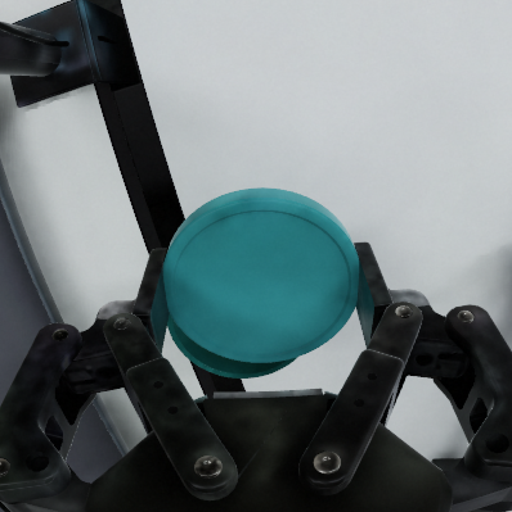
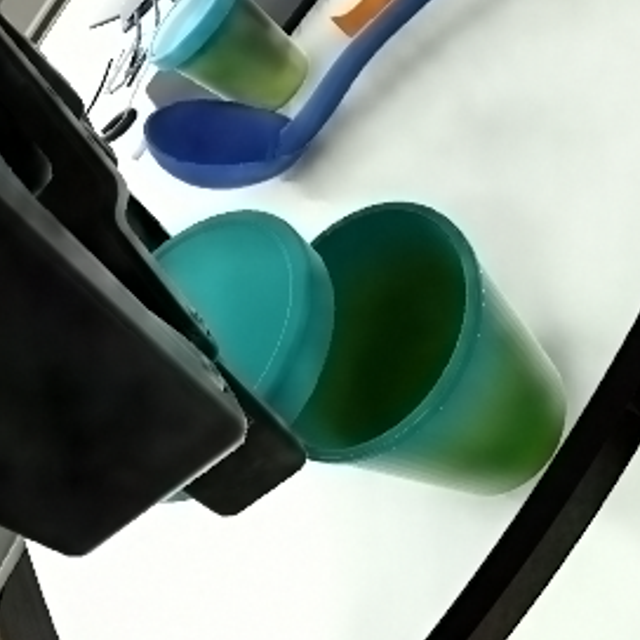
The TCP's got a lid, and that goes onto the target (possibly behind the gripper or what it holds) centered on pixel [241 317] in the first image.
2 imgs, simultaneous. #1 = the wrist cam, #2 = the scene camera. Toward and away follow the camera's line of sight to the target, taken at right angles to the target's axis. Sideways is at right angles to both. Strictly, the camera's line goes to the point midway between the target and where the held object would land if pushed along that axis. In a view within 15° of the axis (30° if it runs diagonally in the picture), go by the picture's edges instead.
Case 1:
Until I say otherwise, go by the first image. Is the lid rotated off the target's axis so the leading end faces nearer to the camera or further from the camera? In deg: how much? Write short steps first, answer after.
If it were straight, the lid would be seen about 22° from end-on
It's seen about 32° from end-on
Its back end leans 32 - 22 = 10° further from the camera, so its leading end points nearer to the camera
=> 10° nearer
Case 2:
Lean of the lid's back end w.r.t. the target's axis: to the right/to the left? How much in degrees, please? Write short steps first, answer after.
Leading end at (261, 276)
10 mm back along its center line: (261, 291)
If it were straight, that would be at (262, 286)
The difference has a component of 0.3 px to the left
At about 2.83 px/mm, that's 0.3 / 2.83 = 0.1 mm
Its back end leans asin(0.1 / 10) = 1° that way, so its leading end points to the right
=> 1° left
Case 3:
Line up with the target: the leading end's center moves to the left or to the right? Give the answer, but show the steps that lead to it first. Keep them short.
Leading end at (261, 276), target at (241, 317)
Gap along the axis ≈ 20.5 mm
Pushed straight on, it lands at (260, 257)
Its miss has a component of 19.2 px to the right
Scale that way ≈ 2.38 px/mm
Offset = 19.2 / 2.38 = 8.1 mm
=> left
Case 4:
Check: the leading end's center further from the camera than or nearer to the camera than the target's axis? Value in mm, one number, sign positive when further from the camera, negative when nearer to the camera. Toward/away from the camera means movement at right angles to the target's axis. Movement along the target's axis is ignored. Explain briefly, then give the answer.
The first image: leading end at (261, 276), target at (241, 317)
The second image: leading end at (201, 356), target at (350, 322)
Let g be the gap along the axis, d the offset away from the first image's camera, and s the offset to the right in the first image
s ≈ 8.1 mm
In the first image it looks -15.8 mm out along the axis: 0.46 g + 0.89 d - 0.04 s = -15.8
In the second image it looks 25.0 mm out along the axis: 0.73 g - 0.17 d + 0.66 s = 25.0
Solving: g = 20.4 mm, d = -27.9 mm
=> -27.9
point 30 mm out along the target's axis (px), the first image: (240, 352)
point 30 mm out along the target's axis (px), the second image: (258, 265)
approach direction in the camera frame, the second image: [0.71, 0.29, 0.64]
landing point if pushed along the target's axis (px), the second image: (263, 384)
